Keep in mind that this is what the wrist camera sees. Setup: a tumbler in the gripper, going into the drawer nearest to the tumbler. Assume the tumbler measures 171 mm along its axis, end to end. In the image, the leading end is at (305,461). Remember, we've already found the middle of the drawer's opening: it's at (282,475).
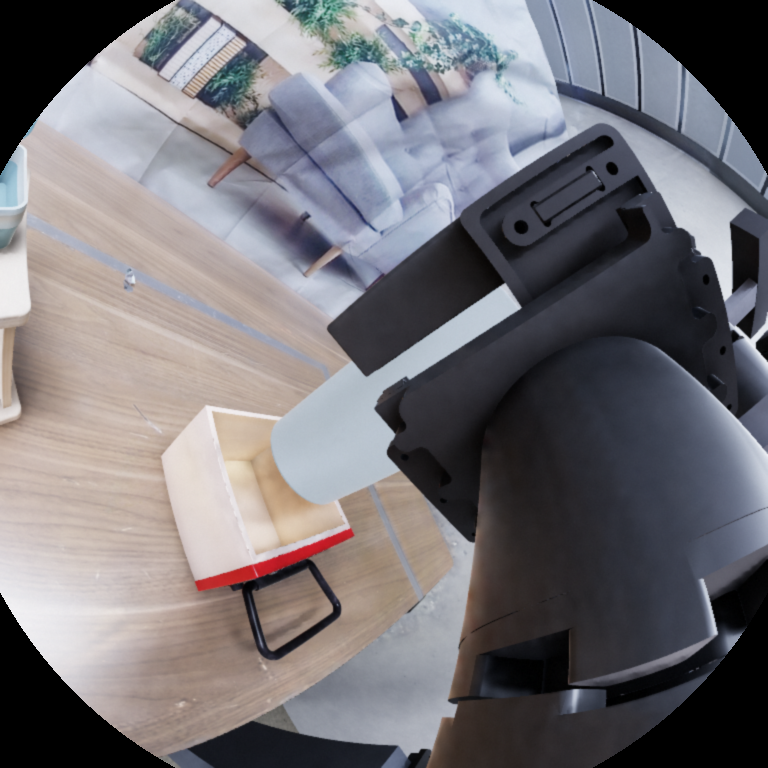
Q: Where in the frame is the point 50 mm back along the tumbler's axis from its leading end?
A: (357,428)
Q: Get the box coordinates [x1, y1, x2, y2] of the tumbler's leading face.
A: [269, 419, 336, 505]
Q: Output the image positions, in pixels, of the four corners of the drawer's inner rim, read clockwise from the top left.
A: (211,410), (302,423), (344,524), (255,555)
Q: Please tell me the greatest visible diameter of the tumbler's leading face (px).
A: 96 px
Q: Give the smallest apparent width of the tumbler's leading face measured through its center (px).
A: 51 px
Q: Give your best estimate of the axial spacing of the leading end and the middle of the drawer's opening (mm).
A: 23.1 mm
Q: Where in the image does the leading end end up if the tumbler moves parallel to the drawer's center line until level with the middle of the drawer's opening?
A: (285,473)
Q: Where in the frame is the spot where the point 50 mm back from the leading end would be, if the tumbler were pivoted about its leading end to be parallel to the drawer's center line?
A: (356,429)
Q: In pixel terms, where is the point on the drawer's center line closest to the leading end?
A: (302,463)
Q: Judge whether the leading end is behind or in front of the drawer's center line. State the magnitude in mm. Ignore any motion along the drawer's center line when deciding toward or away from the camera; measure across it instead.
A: behind, 5.3 mm
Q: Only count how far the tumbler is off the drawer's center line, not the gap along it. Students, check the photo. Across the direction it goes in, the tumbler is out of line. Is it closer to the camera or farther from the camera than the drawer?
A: Farther
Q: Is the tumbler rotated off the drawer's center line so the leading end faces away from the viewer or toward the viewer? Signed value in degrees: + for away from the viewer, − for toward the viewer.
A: -3
